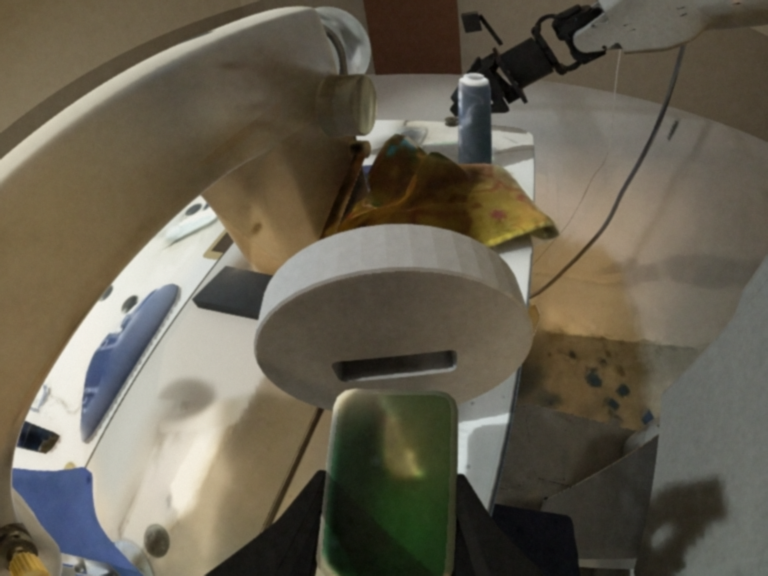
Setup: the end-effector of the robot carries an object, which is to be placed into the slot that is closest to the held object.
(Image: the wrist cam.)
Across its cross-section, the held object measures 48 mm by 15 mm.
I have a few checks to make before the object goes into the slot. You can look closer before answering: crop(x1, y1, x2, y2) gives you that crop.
crop(130, 196, 510, 576)
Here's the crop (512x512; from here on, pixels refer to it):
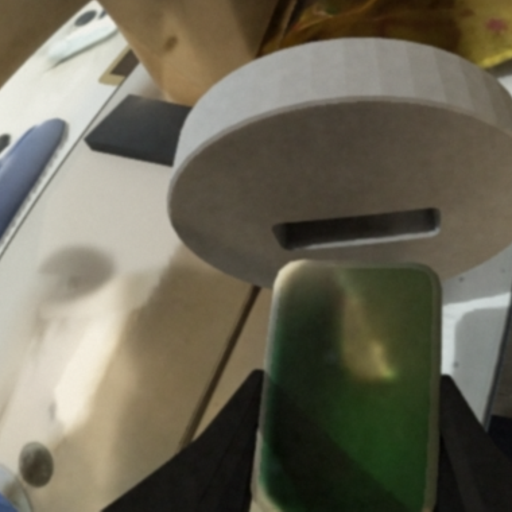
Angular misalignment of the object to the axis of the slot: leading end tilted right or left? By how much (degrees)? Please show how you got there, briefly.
Leading end at (360,265)
50 mm back along its center line: (347,436)
If it were straight, that would be at (370,435)
The difference has a component of 22.9 px left
At about 3.85 px/mm, that's 22.9 / 3.85 = 5.9 mm
Its rear end leans asin(5.9 / 50) = 7° that way, so its leading end points right
=> right, 7 degrees
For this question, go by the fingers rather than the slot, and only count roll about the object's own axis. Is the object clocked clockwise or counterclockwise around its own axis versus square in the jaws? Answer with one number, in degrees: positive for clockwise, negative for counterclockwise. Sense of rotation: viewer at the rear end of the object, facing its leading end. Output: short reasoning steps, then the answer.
Across its leading end, its midline runs from (292,263) to (429,266)
Square in the fingers, that would run from (291,260) to (428,269)
So it's rolled about 7° counterclockwise
=> -7
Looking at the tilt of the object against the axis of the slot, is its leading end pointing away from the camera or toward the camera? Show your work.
If it were straight, the object would be seen about 65° from end-on
It's seen about 73° from end-on
Its rear end leans 73 - 65 = 8° away from the camera, so its leading end points toward the camera
=> toward
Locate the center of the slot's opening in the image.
(357,231)
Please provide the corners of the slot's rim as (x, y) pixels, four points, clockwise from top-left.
(268,224), (441,206), (439,235), (282,251)
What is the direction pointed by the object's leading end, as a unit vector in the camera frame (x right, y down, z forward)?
[0.07, -0.83, 0.56]
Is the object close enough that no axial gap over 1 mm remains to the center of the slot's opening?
no
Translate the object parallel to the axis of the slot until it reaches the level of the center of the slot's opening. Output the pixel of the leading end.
(357,231)
